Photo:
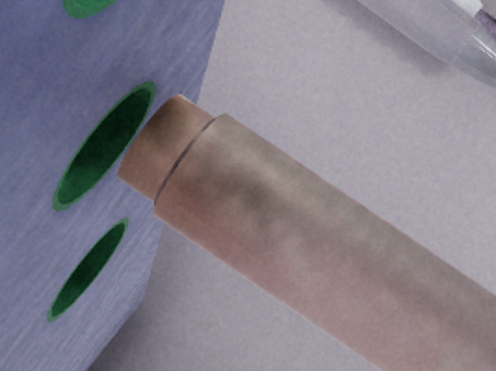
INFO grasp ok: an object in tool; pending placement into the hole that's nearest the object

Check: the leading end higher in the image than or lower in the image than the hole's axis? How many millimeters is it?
2.9 mm higher
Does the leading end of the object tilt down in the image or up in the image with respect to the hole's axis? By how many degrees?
1 degree down
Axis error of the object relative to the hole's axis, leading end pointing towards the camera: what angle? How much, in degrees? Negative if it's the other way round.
1
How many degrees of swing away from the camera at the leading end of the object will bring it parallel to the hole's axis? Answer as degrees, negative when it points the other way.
1
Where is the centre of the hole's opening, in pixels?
(106, 145)
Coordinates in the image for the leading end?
(149, 135)
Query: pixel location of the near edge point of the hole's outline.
(90, 135)
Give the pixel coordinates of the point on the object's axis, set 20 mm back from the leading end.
(333, 261)
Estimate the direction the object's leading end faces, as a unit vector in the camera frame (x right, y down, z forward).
[-0.83, -0.55, 0.06]
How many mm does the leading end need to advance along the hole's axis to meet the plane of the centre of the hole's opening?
2.7 mm
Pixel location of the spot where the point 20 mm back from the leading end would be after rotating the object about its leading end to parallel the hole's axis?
(332, 263)
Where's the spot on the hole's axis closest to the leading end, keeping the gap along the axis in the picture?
(130, 162)
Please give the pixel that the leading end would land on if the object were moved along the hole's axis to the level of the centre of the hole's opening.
(125, 119)
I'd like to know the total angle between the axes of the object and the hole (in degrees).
1
